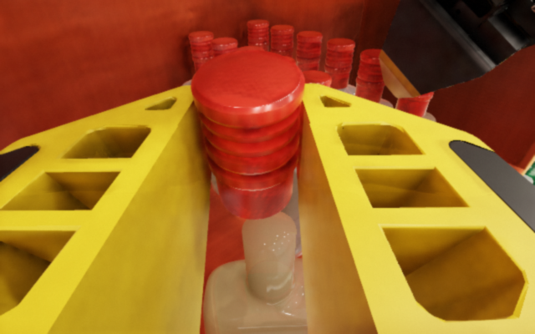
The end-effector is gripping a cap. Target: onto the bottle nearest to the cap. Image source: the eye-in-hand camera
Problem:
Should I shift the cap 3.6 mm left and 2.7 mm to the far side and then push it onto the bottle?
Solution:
No. That move goes the wrong way. Tilt the cap's back end 9.7° to the far side, pivoting on its leading end. Shift the cap 3.6 mm right and 2.7 mm to the far side. Then slide it straight on.
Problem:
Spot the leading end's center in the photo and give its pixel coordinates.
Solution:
[255, 189]
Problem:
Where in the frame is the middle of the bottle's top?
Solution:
[269, 229]
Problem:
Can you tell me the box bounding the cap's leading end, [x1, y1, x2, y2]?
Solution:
[219, 163, 292, 220]
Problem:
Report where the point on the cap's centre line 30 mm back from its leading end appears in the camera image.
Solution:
[249, 102]
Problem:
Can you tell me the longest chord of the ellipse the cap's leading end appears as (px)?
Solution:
73 px
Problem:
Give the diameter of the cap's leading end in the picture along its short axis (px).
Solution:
58 px
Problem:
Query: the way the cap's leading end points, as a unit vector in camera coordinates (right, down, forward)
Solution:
[0.02, 0.67, 0.74]
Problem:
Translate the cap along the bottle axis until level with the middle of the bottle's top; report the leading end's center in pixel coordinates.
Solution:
[258, 236]
